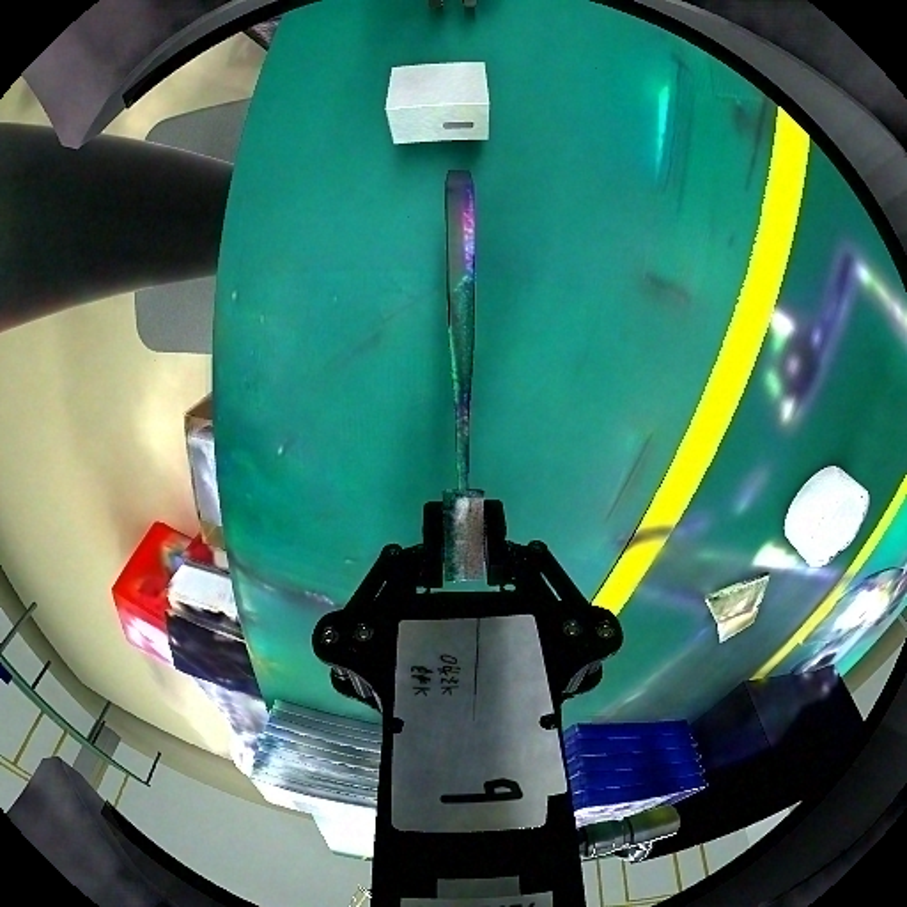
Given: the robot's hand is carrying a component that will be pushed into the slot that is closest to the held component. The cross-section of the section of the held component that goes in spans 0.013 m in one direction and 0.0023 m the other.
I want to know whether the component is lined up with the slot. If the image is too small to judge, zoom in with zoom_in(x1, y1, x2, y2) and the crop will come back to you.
zoom_in(370, 100, 550, 280)
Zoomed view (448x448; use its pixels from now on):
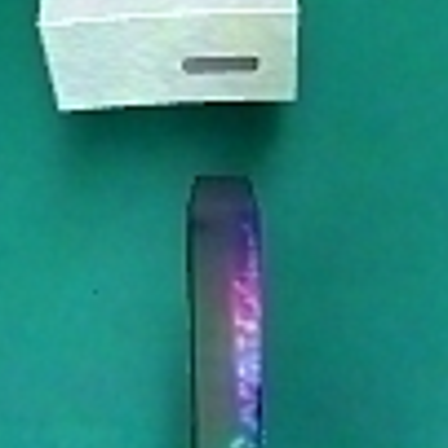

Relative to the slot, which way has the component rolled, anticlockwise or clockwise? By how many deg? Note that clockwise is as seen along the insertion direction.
9° clockwise

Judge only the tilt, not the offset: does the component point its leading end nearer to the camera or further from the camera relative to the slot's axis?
Nearer

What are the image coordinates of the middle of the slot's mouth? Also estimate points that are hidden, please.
x=220, y=64

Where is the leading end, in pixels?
x=222, y=177

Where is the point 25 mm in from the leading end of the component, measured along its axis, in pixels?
x=224, y=290

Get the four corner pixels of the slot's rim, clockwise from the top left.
x=181, y=58, x=259, y=56, x=259, y=71, x=182, y=74

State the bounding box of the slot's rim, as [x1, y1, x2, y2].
[181, 56, 259, 74]

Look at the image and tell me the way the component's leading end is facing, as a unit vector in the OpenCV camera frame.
[-0.01, -0.99, -0.12]

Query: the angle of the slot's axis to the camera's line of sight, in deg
39

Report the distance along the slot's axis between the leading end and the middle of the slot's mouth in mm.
35 mm

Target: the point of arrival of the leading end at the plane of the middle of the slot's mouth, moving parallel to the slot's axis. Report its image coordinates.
x=219, y=64

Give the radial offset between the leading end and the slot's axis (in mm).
0
